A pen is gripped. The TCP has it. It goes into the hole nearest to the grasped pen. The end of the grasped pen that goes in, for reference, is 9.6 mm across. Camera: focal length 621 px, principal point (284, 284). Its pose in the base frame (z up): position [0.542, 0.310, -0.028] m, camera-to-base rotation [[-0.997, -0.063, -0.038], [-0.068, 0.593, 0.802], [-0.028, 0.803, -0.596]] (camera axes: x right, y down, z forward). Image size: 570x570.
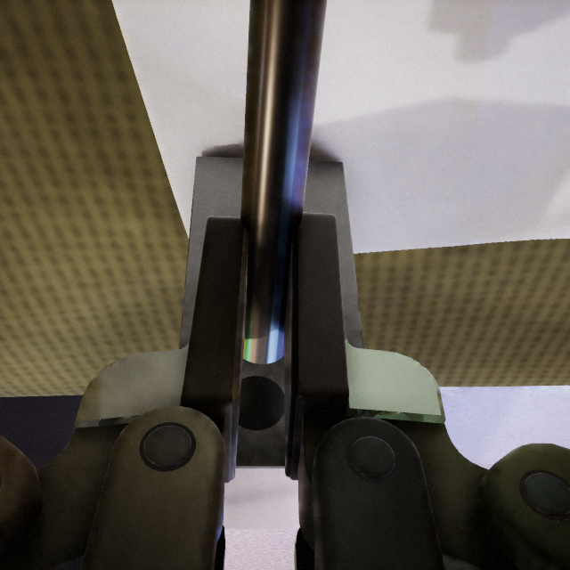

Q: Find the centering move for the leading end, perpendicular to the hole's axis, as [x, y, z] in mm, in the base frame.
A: [0.1, 0.0, 3.5]

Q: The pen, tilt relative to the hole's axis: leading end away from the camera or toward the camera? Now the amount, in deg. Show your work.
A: If it were straight, the pen would be seen about 31° from end-on
It's seen about 46° from end-on
Its back end leans 46 - 31 = 15° away from the camera, so its leading end points toward the camera
=> 15° toward

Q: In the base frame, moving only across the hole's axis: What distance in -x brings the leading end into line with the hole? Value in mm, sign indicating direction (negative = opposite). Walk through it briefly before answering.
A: Move right ≈ -0.1 mm, along [-1.00, 0.00, 0.02]
Move away from the camera ≈ -3.5 mm, along [-0.02, 0.00, -1.00]
x: -0.1 × -1.0 + -3.5 × -0.02 = 0.2 mm
=> -0.2

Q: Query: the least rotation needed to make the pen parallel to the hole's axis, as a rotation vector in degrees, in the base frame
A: [-15, 0, 0]

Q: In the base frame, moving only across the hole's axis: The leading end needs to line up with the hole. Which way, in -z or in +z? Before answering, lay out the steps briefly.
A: Move right ≈ -0.1 mm, along [-1.00, 0.00, 0.02]
Move away from the camera ≈ -3.5 mm, along [-0.02, 0.00, -1.00]
z: -0.1 × 0.02 + -3.5 × -1.0 = 3.5 mm
=> +z

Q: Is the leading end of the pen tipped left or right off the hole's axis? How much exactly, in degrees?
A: 0°

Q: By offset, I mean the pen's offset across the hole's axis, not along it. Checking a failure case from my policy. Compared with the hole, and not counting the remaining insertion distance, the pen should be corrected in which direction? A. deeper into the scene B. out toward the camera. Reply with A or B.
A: B

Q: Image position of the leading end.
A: (260, 348)

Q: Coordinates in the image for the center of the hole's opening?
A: (256, 402)

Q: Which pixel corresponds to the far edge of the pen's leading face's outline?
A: (262, 330)

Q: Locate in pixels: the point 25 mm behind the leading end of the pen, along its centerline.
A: (269, 236)

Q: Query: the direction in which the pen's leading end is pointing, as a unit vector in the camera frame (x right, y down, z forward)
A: [-0.08, 0.78, 0.62]

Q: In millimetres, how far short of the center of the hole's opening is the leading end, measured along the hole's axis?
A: 15.3 mm

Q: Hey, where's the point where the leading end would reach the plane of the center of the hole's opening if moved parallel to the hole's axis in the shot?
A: (257, 386)
